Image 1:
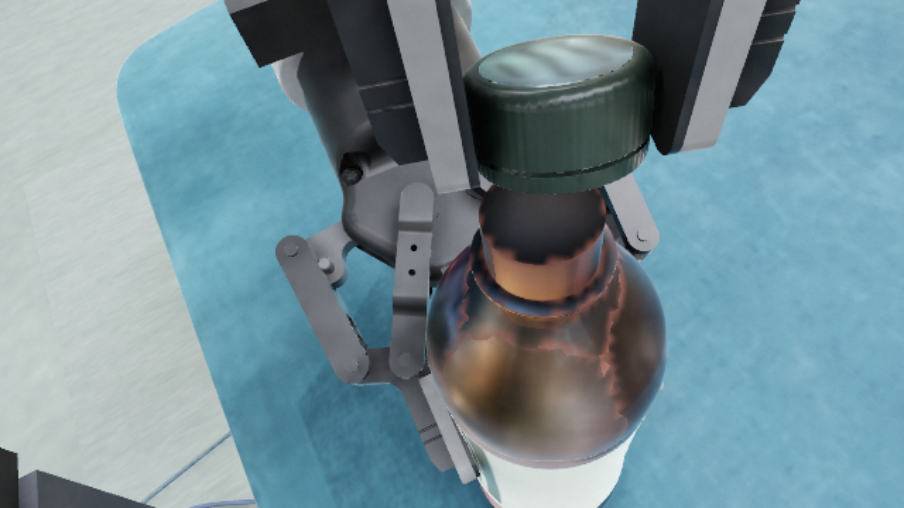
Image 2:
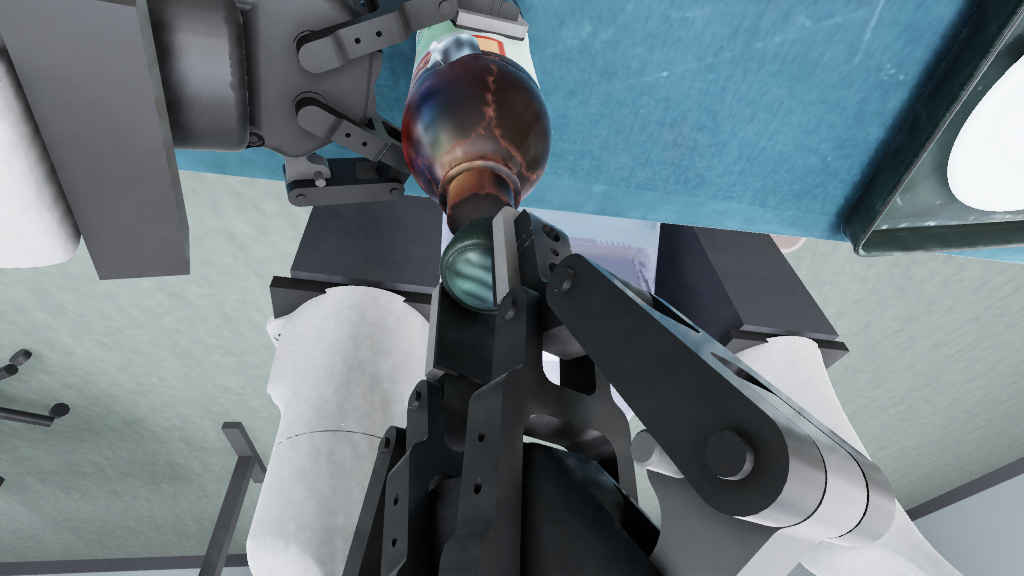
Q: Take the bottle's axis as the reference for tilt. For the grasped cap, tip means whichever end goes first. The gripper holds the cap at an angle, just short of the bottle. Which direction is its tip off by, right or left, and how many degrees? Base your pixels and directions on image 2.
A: Right, 16 degrees

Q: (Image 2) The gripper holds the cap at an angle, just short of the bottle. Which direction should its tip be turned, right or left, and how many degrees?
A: Left, 16 degrees

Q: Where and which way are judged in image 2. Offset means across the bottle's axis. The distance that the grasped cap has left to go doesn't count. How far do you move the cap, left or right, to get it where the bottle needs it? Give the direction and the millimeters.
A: 4 mm left

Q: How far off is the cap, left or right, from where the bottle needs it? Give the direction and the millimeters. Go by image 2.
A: 4 mm right

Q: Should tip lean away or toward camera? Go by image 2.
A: toward

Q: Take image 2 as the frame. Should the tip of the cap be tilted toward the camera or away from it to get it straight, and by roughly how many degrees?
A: Toward the camera, 13°
